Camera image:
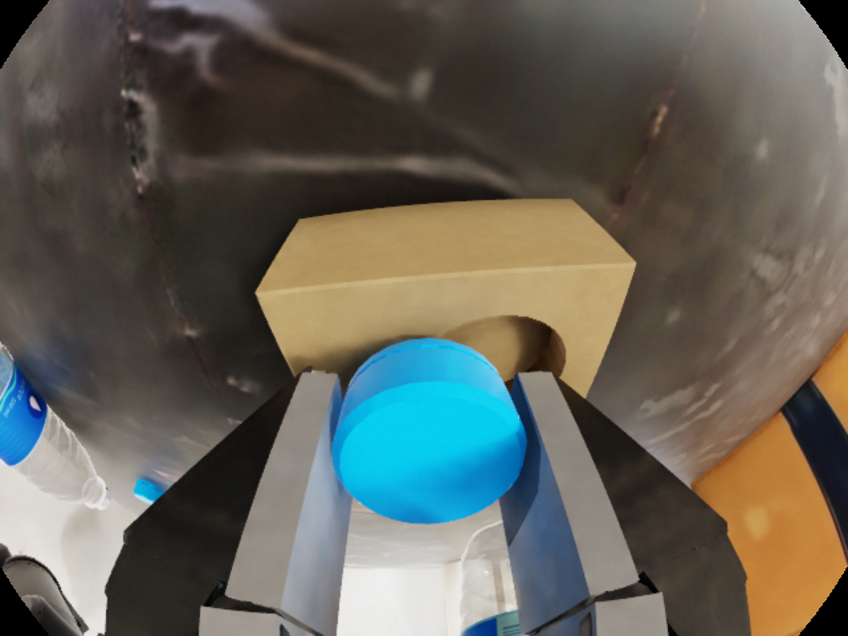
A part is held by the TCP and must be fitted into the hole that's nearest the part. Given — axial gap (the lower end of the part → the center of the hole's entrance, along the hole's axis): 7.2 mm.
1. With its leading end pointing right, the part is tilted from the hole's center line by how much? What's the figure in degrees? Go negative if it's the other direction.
-3

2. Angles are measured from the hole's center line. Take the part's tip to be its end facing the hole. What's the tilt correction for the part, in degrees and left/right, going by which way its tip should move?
3° right

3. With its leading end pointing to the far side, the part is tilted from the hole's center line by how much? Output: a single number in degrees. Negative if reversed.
21

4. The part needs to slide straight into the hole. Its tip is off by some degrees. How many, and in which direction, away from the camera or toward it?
21 degrees, away from the camera.
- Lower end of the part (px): (426, 412)
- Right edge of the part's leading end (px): (506, 397)
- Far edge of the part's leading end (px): (440, 468)
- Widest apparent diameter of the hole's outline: 157 px
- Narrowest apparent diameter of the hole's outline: 99 px
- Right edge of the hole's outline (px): (565, 362)
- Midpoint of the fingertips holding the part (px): (426, 432)
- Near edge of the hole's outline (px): (488, 316)
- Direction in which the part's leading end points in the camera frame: [-0.04, -0.33, 0.94]
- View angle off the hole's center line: 52 degrees
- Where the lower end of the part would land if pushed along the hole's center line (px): (424, 381)
